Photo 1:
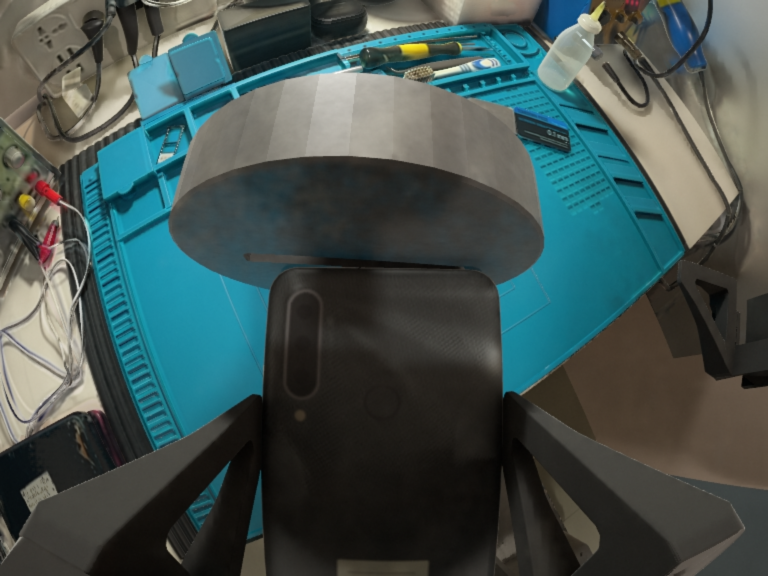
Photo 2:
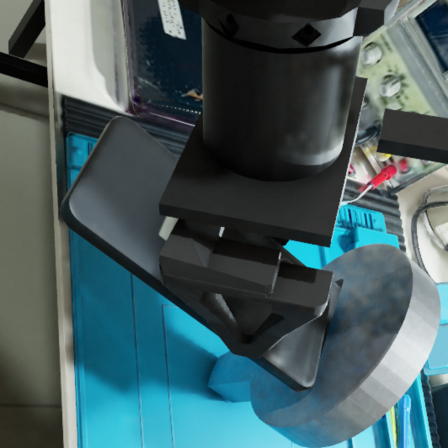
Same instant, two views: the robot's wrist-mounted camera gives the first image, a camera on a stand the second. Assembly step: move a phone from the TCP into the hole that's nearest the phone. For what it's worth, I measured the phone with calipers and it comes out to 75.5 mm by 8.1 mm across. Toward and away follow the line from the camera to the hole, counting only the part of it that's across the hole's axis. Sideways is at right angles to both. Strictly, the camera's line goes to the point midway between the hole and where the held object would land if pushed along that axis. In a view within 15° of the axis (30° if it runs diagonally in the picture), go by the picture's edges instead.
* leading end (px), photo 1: x=384, y=269
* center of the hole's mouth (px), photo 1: x=354, y=263
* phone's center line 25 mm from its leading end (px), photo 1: x=383, y=345
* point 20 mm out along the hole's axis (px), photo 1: x=351, y=322
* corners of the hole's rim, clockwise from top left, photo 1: x=240, y=252, x=467, y=267, x=459, y=274, x=247, y=261
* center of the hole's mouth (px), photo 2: x=323, y=330
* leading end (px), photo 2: x=320, y=341
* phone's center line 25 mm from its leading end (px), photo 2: x=288, y=316
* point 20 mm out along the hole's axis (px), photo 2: x=298, y=311
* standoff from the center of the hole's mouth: 2.6 mm
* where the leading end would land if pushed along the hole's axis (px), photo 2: x=323, y=343
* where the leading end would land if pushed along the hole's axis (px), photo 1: x=384, y=261
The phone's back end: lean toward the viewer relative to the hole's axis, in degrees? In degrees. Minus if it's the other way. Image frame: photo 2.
1
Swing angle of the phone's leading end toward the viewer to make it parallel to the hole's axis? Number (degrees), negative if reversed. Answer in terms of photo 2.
1
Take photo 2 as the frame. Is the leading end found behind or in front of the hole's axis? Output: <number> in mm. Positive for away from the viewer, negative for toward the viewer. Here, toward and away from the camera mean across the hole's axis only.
-8.9
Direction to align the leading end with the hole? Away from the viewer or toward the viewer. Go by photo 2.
away
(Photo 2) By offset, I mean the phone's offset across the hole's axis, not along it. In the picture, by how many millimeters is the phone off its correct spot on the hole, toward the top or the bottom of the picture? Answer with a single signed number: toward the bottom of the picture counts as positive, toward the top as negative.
+5.5 mm
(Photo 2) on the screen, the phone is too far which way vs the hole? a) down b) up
a
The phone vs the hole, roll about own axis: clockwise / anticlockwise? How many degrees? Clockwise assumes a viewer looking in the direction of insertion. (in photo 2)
7° anticlockwise
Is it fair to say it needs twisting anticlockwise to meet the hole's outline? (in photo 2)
No
